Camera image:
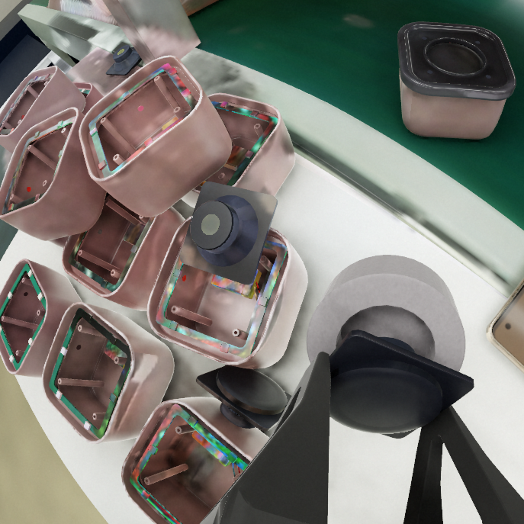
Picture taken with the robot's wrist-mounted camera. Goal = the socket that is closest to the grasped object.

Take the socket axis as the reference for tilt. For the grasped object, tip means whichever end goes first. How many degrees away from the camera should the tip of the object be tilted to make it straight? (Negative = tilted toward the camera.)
19°
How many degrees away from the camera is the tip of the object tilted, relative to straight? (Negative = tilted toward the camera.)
-19°
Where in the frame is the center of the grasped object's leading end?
(383, 358)
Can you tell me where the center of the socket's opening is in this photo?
(385, 351)
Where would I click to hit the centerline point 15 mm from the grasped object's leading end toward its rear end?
(381, 387)
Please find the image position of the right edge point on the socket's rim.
(435, 355)
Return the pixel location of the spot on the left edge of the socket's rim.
(335, 346)
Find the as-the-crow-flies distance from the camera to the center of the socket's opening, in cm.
15.7 cm
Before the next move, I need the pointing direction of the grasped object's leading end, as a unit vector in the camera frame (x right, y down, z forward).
[0.11, -0.62, 0.77]
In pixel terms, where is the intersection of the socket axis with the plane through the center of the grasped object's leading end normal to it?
(384, 358)
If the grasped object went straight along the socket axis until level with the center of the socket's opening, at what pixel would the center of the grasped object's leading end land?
(384, 351)
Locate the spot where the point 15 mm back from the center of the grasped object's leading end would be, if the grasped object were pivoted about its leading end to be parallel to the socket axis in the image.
(381, 378)
